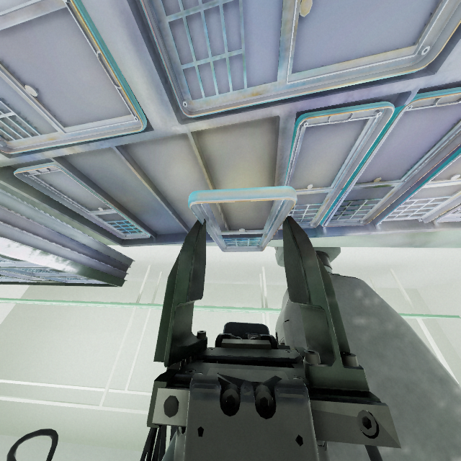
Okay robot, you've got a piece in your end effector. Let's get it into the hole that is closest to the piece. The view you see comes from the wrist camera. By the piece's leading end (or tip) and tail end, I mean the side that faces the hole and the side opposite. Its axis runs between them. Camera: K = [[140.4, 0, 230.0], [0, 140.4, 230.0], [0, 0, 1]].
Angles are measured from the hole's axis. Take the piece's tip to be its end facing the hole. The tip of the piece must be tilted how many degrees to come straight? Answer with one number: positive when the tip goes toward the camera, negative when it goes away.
-13°
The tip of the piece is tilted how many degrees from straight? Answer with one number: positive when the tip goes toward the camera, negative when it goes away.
+13°
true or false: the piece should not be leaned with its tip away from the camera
false
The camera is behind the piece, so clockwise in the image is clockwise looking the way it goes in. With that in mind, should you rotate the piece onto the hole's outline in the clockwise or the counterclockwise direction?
Rotate it in the counterclockwise direction.
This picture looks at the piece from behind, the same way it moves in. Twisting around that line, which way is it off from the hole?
Clockwise.
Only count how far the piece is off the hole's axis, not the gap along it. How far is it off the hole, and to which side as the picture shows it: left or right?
3 mm to the left
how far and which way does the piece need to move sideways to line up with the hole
3 mm right
